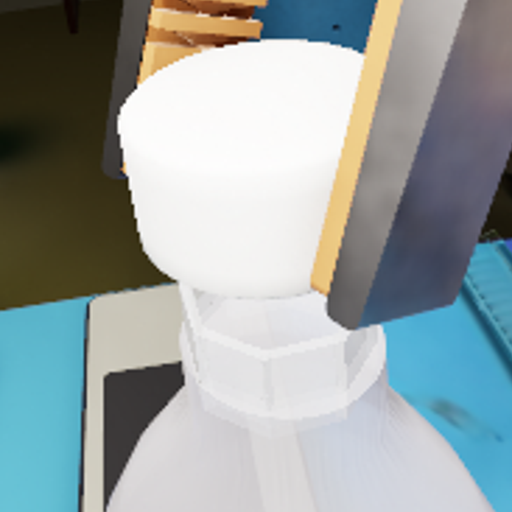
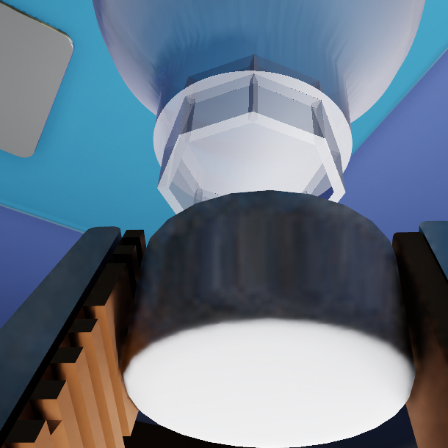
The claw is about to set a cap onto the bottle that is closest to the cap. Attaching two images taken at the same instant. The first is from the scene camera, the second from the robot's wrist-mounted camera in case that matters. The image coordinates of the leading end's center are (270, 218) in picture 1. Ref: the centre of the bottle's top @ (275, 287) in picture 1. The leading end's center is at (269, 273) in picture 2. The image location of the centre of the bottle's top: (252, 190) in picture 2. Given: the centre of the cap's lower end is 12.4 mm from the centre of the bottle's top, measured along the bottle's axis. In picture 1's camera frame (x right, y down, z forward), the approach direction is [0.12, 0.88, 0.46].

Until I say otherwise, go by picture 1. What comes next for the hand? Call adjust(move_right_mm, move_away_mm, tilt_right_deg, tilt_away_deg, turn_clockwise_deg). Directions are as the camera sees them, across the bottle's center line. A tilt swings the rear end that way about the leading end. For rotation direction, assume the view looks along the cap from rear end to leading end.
adjust(-0.1, 2.8, 1, 0, 0)
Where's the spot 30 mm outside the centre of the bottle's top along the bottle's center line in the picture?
(255, 68)
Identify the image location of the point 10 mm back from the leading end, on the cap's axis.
(262, 142)
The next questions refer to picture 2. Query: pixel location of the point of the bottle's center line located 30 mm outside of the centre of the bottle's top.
(245, 407)
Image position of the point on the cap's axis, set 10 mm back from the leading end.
(268, 347)
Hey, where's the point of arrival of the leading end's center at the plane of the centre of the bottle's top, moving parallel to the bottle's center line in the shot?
(269, 199)
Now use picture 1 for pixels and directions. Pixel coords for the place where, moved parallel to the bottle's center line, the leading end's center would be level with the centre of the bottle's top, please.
(278, 302)
